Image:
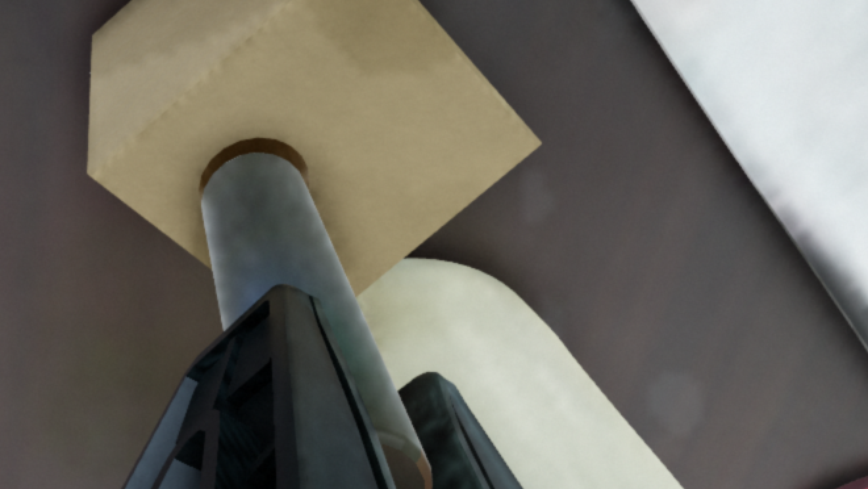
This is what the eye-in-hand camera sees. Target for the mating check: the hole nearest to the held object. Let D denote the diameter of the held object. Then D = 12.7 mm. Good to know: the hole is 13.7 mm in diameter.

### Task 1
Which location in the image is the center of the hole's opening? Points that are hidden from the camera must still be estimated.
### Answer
(254, 186)
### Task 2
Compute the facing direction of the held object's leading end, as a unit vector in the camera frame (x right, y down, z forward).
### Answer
[-0.22, -0.28, 0.93]
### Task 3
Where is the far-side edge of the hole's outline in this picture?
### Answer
(266, 229)
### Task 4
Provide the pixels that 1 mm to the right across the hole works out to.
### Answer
8.1
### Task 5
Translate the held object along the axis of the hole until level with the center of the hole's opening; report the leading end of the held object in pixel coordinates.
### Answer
(250, 185)
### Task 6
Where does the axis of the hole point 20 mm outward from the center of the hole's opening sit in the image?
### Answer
(283, 292)
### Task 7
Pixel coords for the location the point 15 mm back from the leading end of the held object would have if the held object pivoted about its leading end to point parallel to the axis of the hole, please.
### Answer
(275, 278)
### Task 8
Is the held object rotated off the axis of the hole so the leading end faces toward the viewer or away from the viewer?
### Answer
away
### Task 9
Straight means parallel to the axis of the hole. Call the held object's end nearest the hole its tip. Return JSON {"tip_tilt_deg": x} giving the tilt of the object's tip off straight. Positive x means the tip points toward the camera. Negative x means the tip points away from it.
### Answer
{"tip_tilt_deg": -7}
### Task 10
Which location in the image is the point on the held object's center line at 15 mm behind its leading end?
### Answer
(274, 263)
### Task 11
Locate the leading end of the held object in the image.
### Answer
(254, 198)
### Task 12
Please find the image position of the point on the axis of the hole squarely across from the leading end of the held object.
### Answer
(258, 199)
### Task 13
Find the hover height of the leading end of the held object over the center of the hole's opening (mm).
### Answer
2.9 mm
